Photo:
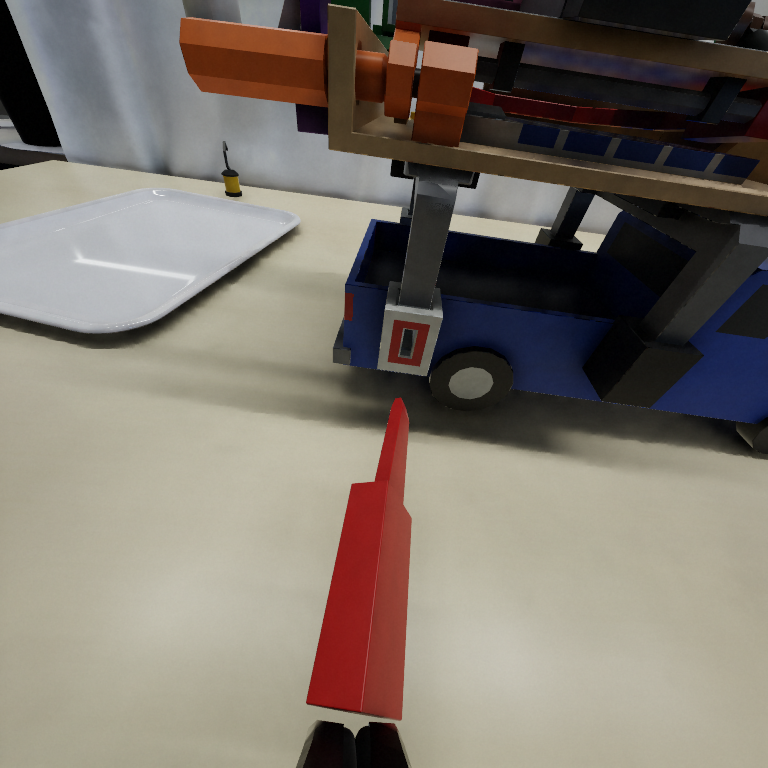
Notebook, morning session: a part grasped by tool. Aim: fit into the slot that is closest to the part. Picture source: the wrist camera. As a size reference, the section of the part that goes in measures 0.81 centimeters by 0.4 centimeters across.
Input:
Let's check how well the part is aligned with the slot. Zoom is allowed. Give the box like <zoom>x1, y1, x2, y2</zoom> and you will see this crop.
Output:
<zoom>310, 280, 550, 520</zoom>
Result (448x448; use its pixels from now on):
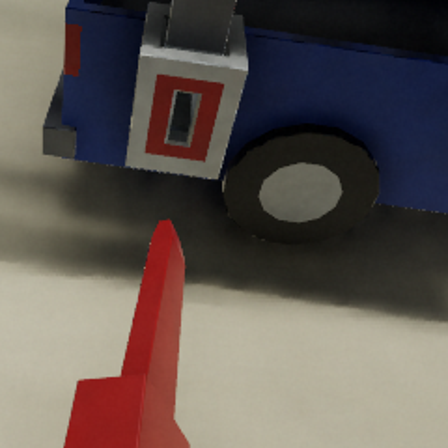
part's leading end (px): (170, 230)
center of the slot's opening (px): (182, 120)
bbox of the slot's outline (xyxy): [166, 92, 199, 146]
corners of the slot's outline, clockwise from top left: (176, 92), (199, 95), (188, 146), (166, 142)
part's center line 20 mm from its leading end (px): (160, 323)
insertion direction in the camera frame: [0.10, -0.67, 0.73]
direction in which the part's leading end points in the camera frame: [0.11, -0.67, 0.73]
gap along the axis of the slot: 31.5 mm
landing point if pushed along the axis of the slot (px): (179, 126)
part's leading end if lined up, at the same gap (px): (173, 223)

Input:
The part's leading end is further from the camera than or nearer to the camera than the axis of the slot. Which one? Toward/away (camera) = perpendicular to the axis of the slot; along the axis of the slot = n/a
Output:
further

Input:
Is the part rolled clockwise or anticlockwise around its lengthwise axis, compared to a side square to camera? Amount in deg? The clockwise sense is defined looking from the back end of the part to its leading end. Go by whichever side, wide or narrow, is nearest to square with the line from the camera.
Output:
21.9° anticlockwise

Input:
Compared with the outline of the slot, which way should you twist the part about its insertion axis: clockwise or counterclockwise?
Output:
Twist it clockwise.

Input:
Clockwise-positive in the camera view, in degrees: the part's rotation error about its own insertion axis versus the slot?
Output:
-26.5°
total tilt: 0.5°
